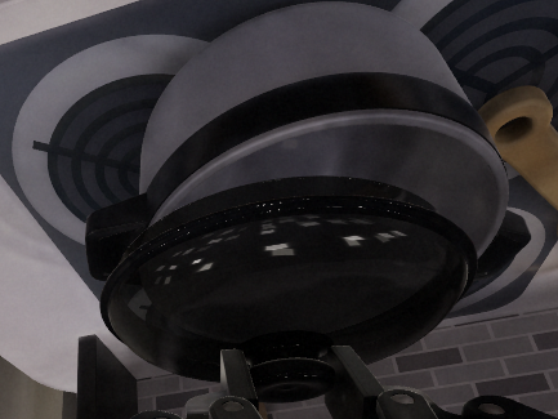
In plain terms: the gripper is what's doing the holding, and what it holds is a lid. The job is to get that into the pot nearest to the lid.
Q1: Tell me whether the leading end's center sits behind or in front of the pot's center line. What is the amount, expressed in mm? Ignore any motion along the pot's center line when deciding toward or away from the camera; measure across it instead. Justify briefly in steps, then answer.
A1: Leading end at [275, 283], pot at [313, 265]
Gap along the axis ≈ 8.0 mm
Pushed straight in, it lands at [272, 264]
Its miss has a component of 9.9 px toward the viewer
Scale that way ≈ 1.59 px/mm
Offset = 9.9 / 1.59 = 6.2 mm
Answer: 6.2 mm in front

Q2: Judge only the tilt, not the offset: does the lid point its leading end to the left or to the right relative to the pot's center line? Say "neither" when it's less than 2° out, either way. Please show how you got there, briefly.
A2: Leading end at [275, 283]
30 mm back along its center line: [284, 365]
If it were straight, that would be at [289, 361]
The difference has a component of 6.0 px to the left
At about 3.14 px/mm, that's 6.0 / 3.14 = 1.9 mm
Its back end leans asin(1.9 / 30) = 4° that way, so its leading end points to the right
Answer: right

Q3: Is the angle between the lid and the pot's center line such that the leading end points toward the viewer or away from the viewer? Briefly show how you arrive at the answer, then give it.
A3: Leading end at [275, 283]
30 mm back along its center line: [284, 365]
If it were straight, that would be at [289, 361]
The difference has a component of 2.9 px away from the viewer
At about 1.25 px/mm, that's 2.9 / 1.25 = 2.3 mm
Its back end leans asin(2.3 / 30) = 4° that way, so its leading end points toward the viewer
Answer: toward

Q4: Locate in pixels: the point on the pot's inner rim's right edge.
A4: [494, 222]

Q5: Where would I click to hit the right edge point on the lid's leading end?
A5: [448, 253]

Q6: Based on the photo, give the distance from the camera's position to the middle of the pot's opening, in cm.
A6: 19.0 cm

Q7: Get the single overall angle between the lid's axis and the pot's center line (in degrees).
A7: 6
